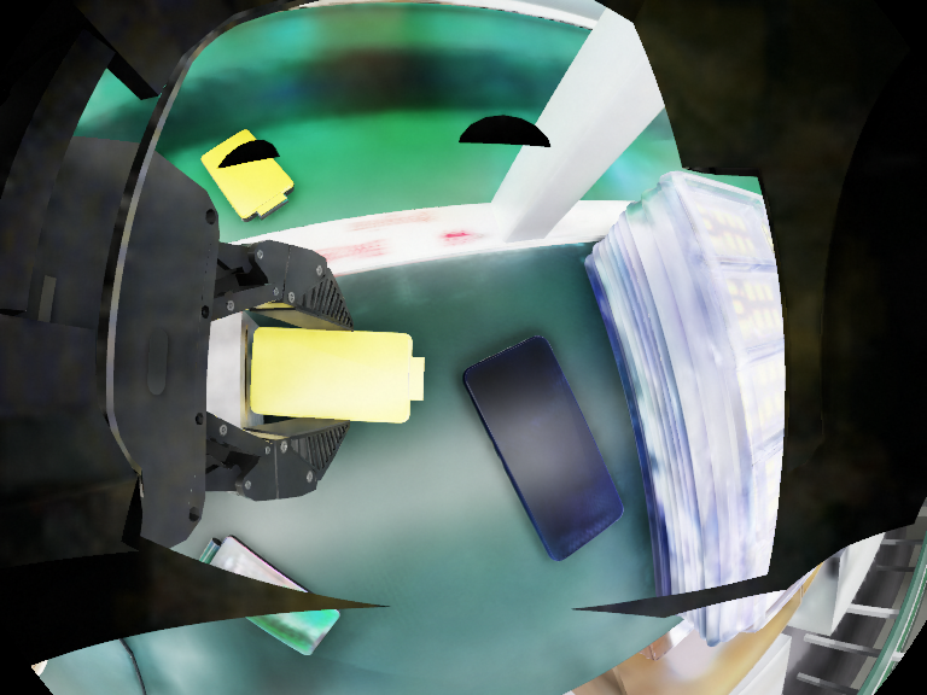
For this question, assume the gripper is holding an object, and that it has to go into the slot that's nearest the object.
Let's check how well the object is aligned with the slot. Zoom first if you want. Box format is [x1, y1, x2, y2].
[200, 240, 460, 500]
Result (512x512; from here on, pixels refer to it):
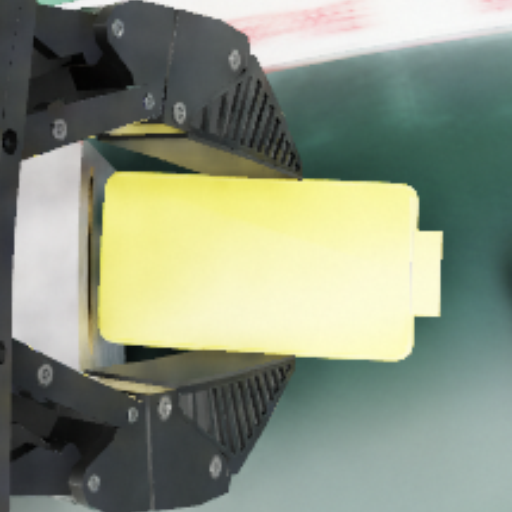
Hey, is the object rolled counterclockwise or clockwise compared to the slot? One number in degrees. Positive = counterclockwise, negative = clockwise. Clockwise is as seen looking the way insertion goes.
9
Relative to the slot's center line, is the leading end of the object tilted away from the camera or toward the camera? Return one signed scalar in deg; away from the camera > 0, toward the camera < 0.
6
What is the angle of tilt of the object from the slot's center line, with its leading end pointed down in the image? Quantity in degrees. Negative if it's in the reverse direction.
-6
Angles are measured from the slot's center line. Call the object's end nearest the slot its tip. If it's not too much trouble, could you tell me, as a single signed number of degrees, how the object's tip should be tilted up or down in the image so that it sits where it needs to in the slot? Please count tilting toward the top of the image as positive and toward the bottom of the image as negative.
-6°
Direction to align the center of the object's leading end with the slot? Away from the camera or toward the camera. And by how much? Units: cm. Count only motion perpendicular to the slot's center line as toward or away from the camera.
Can't tell exactly from this view: probably between 0.1 cm away and 1.1 cm away. I'd look again from closer, or from another side.
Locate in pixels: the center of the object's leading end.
(100, 255)
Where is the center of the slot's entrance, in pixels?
(89, 257)
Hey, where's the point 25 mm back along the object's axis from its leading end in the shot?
(176, 260)
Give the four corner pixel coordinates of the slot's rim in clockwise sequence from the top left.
(89, 174), (93, 177), (92, 343), (88, 343)
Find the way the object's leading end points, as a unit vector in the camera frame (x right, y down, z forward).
[-0.99, -0.05, -0.15]
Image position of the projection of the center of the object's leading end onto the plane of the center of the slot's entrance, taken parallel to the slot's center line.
(85, 256)
